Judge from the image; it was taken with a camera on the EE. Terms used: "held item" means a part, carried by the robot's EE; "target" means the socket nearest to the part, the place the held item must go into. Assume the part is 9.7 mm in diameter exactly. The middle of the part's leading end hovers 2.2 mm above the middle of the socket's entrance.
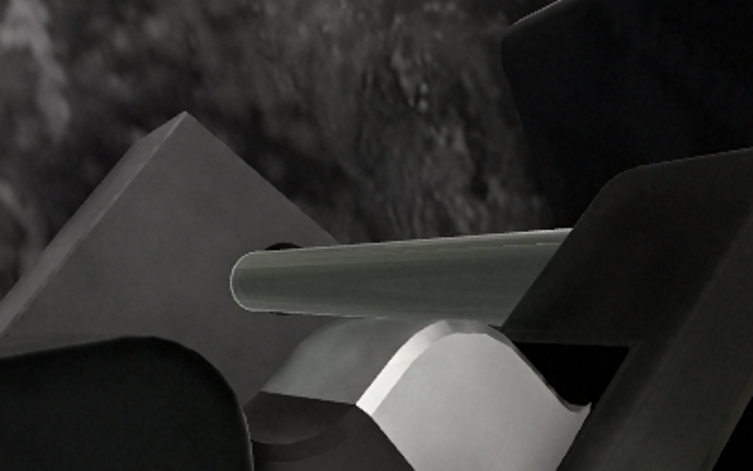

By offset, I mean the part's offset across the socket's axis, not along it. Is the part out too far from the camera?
No
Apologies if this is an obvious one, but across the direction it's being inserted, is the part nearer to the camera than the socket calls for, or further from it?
nearer
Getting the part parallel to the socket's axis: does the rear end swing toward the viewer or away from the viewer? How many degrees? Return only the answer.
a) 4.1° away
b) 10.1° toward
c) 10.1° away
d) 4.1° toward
d
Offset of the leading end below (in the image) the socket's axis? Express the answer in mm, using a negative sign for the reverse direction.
0.4
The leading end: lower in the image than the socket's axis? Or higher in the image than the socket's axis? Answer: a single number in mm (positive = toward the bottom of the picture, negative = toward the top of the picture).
0.4
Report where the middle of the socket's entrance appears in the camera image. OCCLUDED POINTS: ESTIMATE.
(283, 278)
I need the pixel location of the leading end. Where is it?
(256, 281)
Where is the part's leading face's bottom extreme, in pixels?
(255, 311)
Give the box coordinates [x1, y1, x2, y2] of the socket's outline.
[250, 242, 316, 315]
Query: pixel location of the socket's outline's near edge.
(250, 278)
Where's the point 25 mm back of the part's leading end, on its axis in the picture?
(312, 280)
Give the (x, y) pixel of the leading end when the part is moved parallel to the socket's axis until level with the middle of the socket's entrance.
(253, 281)
